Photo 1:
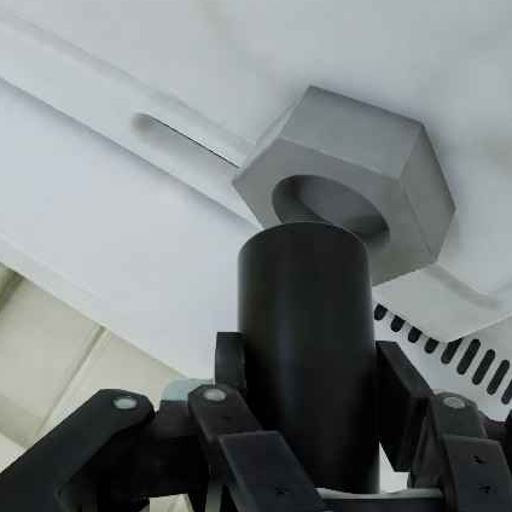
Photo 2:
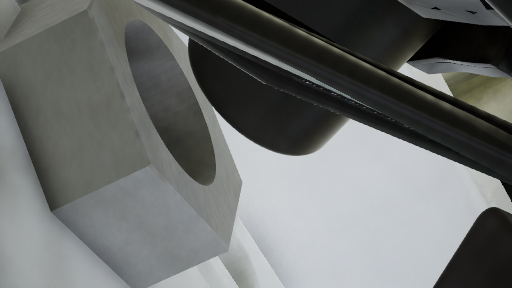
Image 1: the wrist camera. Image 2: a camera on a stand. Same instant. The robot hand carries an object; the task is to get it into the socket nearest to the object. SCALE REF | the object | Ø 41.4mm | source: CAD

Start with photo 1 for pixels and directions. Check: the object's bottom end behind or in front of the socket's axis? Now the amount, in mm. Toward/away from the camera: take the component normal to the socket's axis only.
in front, 7 mm

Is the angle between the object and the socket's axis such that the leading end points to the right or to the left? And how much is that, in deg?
left, 25°

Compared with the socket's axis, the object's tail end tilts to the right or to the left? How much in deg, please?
right, 25°

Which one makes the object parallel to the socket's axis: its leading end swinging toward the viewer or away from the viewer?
toward

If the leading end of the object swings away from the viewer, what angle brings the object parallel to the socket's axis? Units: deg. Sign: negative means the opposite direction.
-7

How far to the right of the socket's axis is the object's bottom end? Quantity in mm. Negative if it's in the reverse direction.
-2

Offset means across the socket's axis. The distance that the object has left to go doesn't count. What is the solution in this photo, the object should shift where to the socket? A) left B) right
B
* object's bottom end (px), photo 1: (302,257)
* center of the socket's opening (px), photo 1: (329,221)
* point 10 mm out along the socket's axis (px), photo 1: (318,243)
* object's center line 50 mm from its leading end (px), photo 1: (307,412)
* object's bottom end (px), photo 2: (256,87)
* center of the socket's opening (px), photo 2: (171,101)
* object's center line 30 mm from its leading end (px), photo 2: (336,7)
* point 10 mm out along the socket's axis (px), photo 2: (208,83)
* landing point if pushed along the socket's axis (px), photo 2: (177,125)
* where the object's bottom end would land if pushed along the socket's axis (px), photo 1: (329,207)
